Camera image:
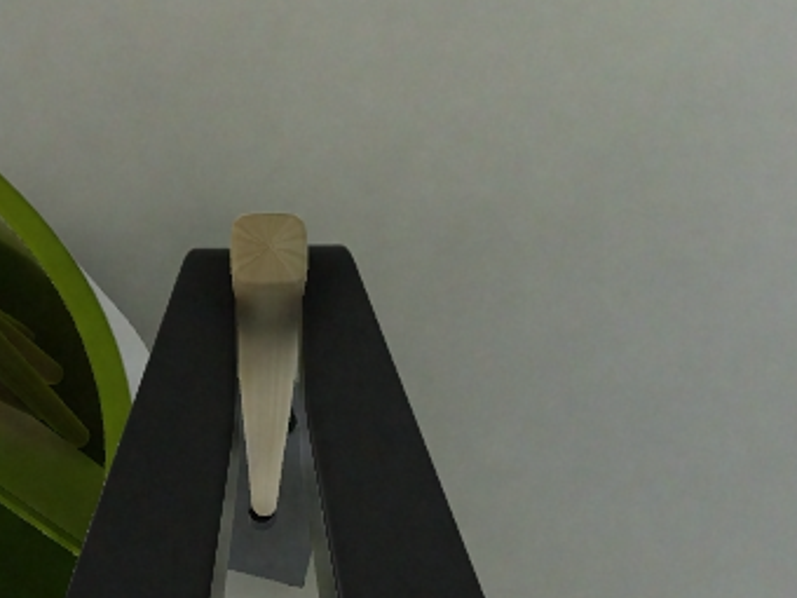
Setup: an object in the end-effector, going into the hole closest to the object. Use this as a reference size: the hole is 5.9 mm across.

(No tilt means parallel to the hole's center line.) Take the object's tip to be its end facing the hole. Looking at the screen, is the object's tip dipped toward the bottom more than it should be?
Yes

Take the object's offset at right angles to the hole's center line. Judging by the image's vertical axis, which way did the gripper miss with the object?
Up

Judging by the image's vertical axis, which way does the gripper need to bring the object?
Down

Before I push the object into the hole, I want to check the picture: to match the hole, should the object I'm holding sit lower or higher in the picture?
lower
